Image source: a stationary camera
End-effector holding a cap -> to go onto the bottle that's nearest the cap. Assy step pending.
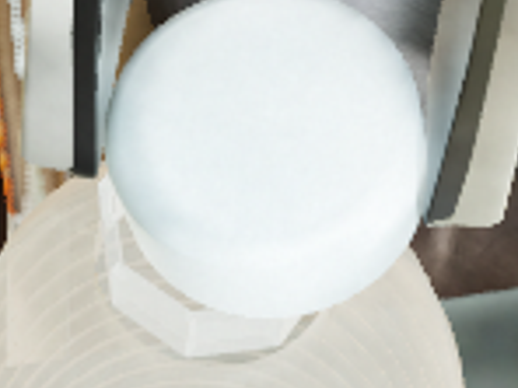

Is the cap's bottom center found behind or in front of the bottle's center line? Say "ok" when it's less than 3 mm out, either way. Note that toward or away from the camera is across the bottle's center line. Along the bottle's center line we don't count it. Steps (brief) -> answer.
Bottom at [275, 178], bottle at [217, 211]
Gap along the axis ≈ 4.9 mm
Pushed straight on, it lands at [272, 199]
Its miss has a component of 18.8 px away from the viewer
Scale that way ≈ 9.02 px/mm
Offset = 18.8 / 9.02 = 2.1 mm
=> ok
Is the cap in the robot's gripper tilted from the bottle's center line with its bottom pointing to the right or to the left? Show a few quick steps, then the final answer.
Bottom at [275, 178]
10 mm back along its center line: [261, 130]
If it were straight, that would be at [282, 132]
The difference has a component of 21.0 px to the left
At about 10.64 px/mm, that's 21.0 / 10.64 = 2.0 mm
Its top leans asin(2.0 / 10) = 12° that way, so its bottom points to the right
=> right
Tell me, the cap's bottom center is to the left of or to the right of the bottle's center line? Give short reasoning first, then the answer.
Bottom at [275, 178], bottle at [217, 211]
Gap along the axis ≈ 4.9 mm
Pushed straight on, it lands at [272, 199]
Its miss has a component of 52.9 px to the right
Scale that way ≈ 9.96 px/mm
Offset = 52.9 / 9.96 = 5.3 mm
=> right
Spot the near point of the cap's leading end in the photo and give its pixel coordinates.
[259, 320]
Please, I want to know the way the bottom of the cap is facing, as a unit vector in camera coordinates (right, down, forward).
[0.20, 0.53, 0.82]
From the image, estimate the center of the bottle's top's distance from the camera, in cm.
19.6 cm
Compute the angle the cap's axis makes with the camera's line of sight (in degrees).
28
